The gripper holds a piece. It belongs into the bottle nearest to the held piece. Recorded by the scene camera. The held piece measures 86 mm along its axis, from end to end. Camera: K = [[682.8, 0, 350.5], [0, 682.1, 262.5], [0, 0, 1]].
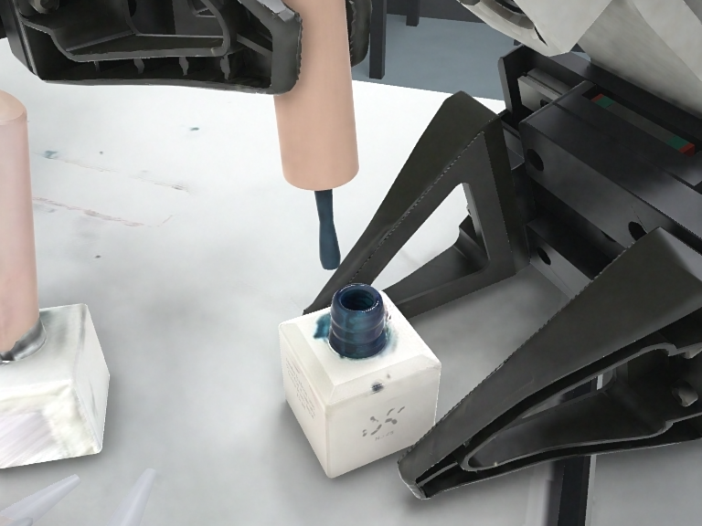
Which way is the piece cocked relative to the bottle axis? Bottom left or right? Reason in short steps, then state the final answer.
Bottom at [331, 267]
50 mm back along its center line: [308, 50]
If it were straight, that would be at [325, 51]
The difference has a component of 16.7 px left
At about 5.55 px/mm, that's 16.7 / 5.55 = 3.0 mm
Its upper end leans asin(3.0 / 50) = 3° that way, so its bottom points right
So: Right
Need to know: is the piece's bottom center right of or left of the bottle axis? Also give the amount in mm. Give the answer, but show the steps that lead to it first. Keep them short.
Bottom at [331, 267], bottle at [357, 297]
Gap along the axis ≈ 5.2 mm
Pushed straight in, it lands at [331, 285]
Its miss has a component of 25.7 px left
Scale that way ≈ 4.4 px/mm
Offset = 25.7 / 4.4 = 5.8 mm
So: Left, 5.8 mm
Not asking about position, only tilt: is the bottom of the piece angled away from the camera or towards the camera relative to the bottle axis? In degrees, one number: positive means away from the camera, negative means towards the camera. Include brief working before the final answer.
Bottom at [331, 267]
50 mm back along its center line: [308, 50]
If it were straight, that would be at [325, 51]
The difference has a component of 1.8 px away from the camera
At about 2.09 px/mm, that's 1.8 / 2.09 = 0.9 mm
Its upper end leans asin(0.9 / 50) = 1° that way, so its bottom points towards the camera
So: -1
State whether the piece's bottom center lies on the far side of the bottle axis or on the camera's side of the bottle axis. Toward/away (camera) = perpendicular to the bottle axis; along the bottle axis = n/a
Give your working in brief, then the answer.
Bottom at [331, 267], bottle at [357, 297]
Gap along the axis ≈ 5.2 mm
Pushed straight in, it lands at [331, 285]
Its miss has a component of 12.9 px away from the camera
Scale that way ≈ 2.87 px/mm
Offset = 12.9 / 2.87 = 4.5 mm
So: Far side
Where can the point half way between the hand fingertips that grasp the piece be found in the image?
[327, 47]
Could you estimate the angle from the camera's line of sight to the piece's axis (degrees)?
52 deg
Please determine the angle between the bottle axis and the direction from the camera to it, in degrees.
49 deg
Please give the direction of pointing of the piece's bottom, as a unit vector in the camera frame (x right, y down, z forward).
[0.06, 0.79, 0.61]
